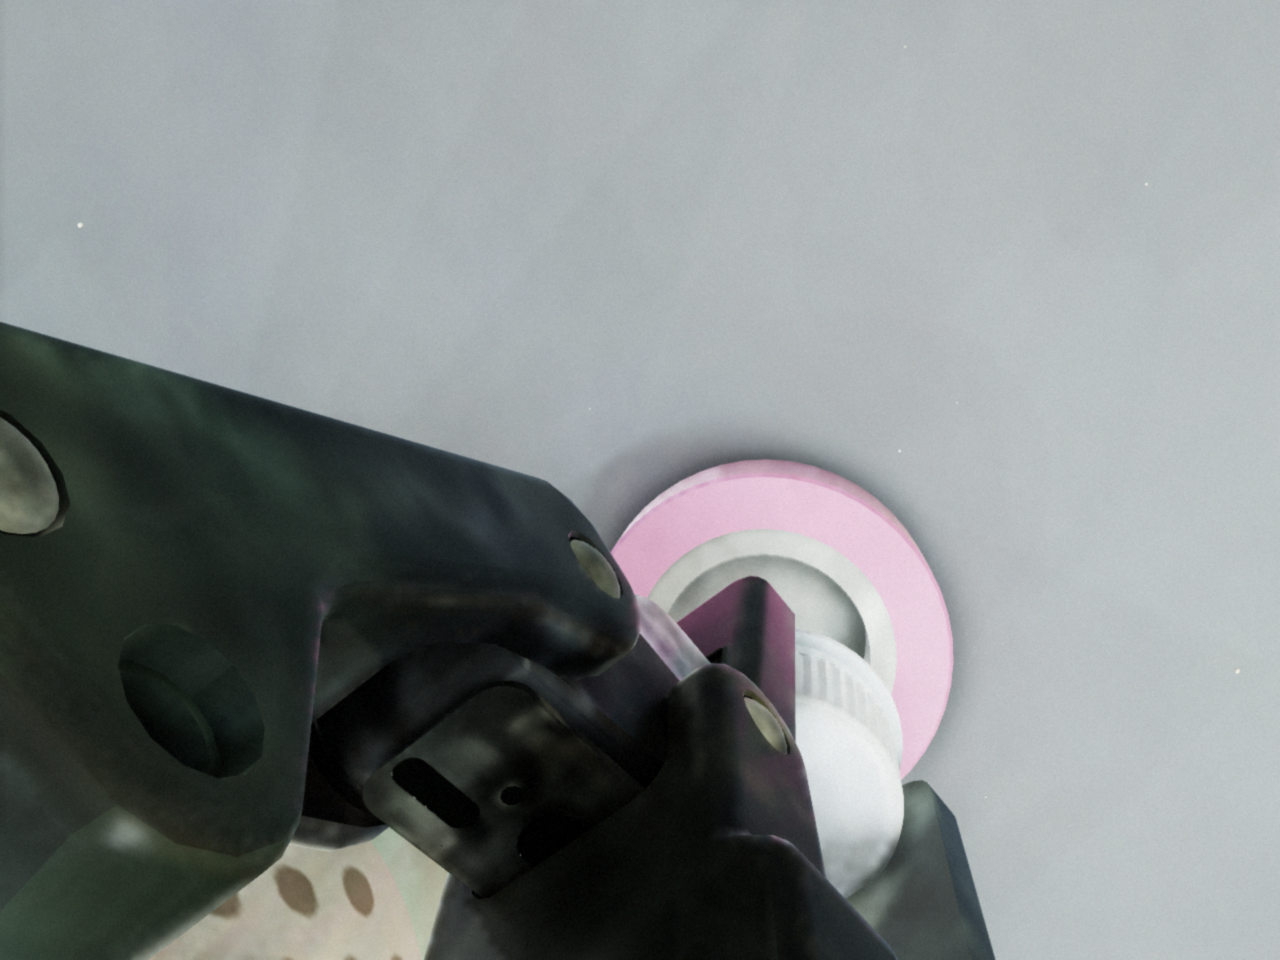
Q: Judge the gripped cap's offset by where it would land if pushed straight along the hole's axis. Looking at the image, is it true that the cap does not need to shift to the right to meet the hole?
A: Yes

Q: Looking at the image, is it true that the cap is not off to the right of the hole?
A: No

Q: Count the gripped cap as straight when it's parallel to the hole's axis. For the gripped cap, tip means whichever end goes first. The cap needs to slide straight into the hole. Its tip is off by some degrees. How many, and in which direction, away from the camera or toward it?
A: 7.4 degrees, toward the camera.

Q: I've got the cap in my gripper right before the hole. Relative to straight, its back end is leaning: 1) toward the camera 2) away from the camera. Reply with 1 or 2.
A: 2

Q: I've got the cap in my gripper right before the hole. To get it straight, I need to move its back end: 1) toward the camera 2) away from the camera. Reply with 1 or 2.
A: 1
